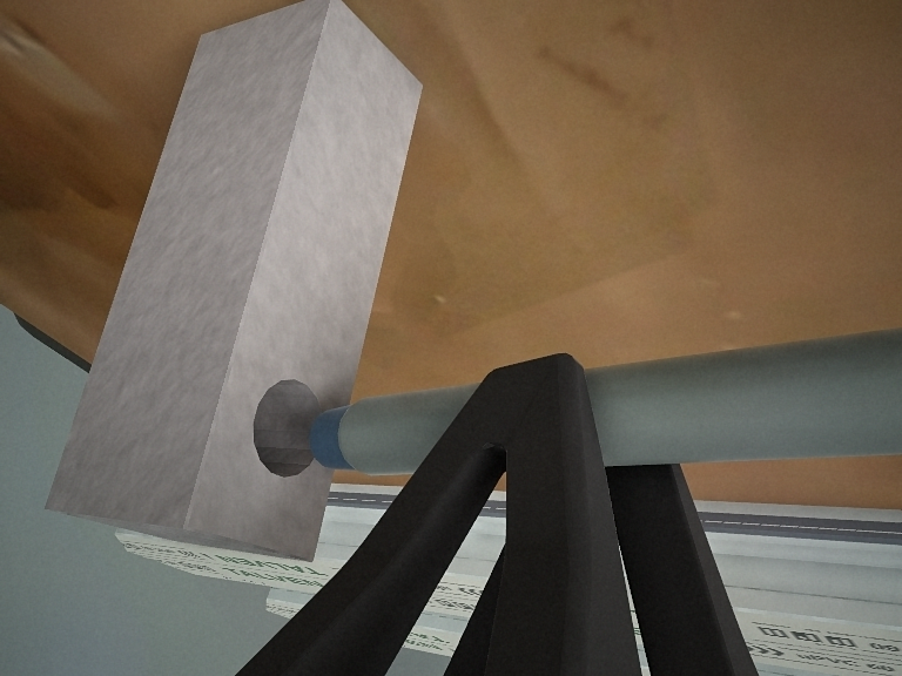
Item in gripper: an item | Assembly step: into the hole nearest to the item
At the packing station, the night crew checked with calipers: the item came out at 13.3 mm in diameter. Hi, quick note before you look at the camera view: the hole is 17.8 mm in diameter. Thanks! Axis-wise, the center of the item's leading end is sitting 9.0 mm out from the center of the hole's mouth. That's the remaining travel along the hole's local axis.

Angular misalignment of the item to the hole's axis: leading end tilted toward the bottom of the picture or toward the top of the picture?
down
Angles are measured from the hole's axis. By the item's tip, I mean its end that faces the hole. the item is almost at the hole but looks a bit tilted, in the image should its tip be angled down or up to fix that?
its tip should be angled up.
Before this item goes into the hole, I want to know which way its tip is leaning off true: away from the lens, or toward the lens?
Away from the lens
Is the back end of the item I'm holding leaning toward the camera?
Yes.
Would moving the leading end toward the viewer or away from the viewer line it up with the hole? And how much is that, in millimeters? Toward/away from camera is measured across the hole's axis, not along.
toward, 2.3 mm
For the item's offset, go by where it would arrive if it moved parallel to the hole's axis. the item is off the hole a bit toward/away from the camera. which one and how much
away, 2.3 mm
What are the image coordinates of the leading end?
(333, 439)
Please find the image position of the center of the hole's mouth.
(289, 427)
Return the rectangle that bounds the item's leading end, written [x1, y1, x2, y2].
[309, 409, 357, 469]
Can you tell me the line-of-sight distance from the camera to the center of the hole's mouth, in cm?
16.8 cm
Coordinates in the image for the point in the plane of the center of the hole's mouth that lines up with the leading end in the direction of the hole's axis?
(297, 437)
